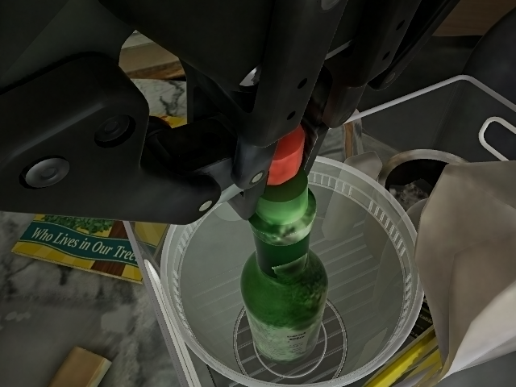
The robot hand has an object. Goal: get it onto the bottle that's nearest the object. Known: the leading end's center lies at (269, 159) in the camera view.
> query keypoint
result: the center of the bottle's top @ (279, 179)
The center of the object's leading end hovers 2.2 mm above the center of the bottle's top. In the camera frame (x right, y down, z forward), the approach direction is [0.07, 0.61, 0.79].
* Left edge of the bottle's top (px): (250, 181)
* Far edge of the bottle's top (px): (277, 158)
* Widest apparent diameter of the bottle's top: 57 px
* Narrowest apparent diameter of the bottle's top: 44 px
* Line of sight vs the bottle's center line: 39.4 degrees
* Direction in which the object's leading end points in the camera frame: [0.01, 0.53, 0.85]
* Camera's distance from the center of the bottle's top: 13.0 cm
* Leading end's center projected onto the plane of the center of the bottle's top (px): (269, 163)
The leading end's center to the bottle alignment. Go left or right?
Right
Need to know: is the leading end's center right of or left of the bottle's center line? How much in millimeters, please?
Left, 3.3 mm
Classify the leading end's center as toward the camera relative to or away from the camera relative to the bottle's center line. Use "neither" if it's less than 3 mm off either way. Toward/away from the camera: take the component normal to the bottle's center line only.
Away
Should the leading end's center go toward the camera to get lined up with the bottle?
Yes
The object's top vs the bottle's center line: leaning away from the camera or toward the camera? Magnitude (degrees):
Toward, 5.3 degrees
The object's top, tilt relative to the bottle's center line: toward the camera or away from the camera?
Toward
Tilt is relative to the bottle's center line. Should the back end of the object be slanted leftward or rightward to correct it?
It should be slanted leftward.
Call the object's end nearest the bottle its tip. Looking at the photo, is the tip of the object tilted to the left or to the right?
To the left.
